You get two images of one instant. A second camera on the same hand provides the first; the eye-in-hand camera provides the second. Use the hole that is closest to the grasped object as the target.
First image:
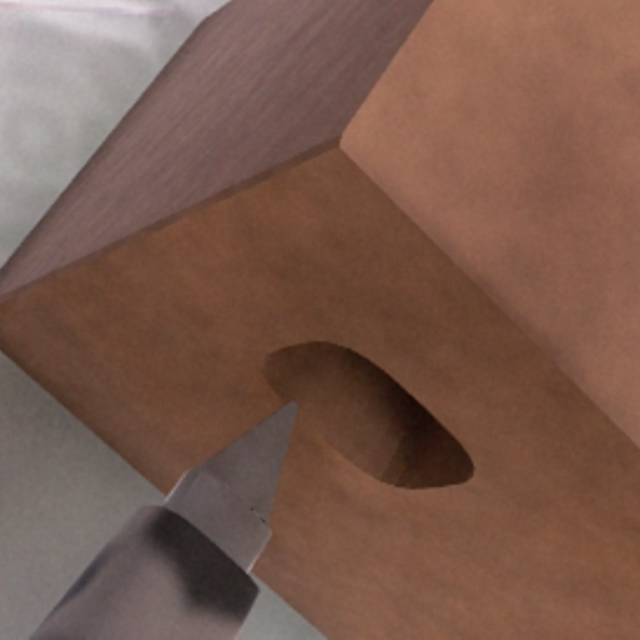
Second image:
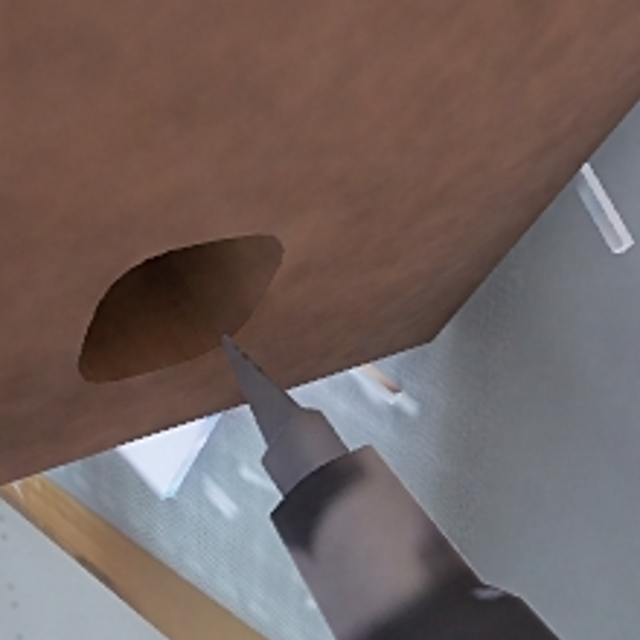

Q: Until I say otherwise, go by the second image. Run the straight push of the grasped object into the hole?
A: Not yet. Move the grasped object 6 mm to the near side. Then push it straight in.
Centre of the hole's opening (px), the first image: (364, 418)
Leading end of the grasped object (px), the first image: (294, 402)
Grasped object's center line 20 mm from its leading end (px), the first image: (169, 591)
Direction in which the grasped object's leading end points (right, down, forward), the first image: [0.52, -0.68, 0.51]
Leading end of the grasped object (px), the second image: (223, 337)
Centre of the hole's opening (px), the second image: (182, 311)
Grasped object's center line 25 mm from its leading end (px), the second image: (374, 563)
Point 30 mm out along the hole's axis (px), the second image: (376, 606)
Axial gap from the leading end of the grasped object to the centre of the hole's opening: 1 mm
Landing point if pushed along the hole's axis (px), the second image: (216, 327)
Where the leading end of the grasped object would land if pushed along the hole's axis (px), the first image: (300, 393)
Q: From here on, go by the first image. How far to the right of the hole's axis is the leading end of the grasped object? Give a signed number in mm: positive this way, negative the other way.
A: -6
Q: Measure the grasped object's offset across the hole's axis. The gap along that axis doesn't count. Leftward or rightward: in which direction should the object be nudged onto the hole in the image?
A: Rightward
